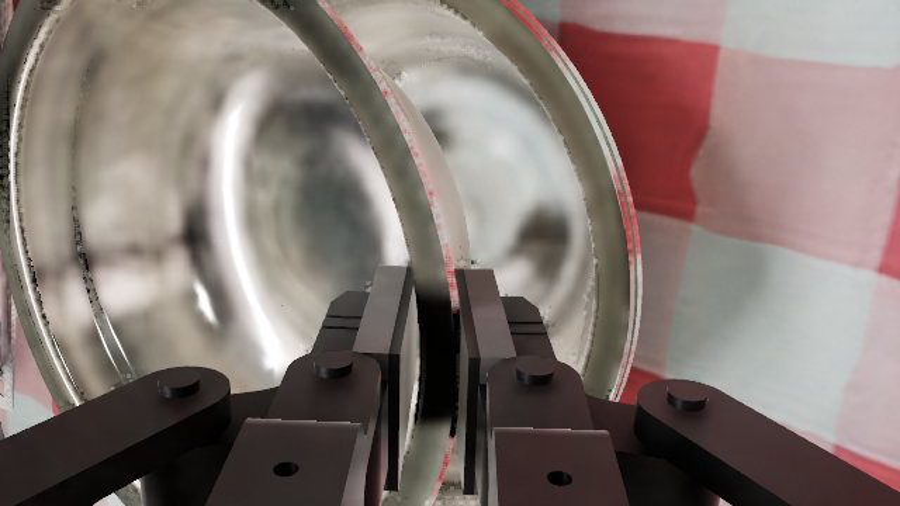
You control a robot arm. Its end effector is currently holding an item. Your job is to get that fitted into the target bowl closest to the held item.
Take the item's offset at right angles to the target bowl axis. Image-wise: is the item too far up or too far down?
Too far up

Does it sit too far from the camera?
Yes.

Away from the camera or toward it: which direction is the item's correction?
Toward the camera.
